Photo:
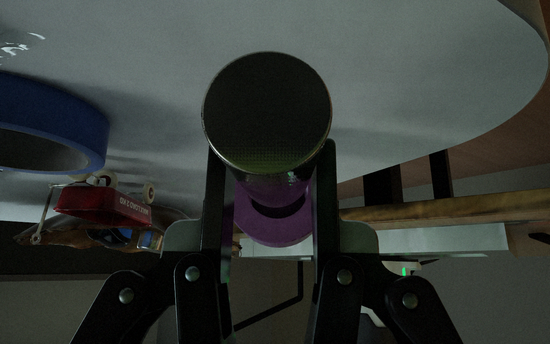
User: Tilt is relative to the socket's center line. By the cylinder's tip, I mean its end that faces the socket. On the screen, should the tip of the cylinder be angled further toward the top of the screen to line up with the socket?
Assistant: No
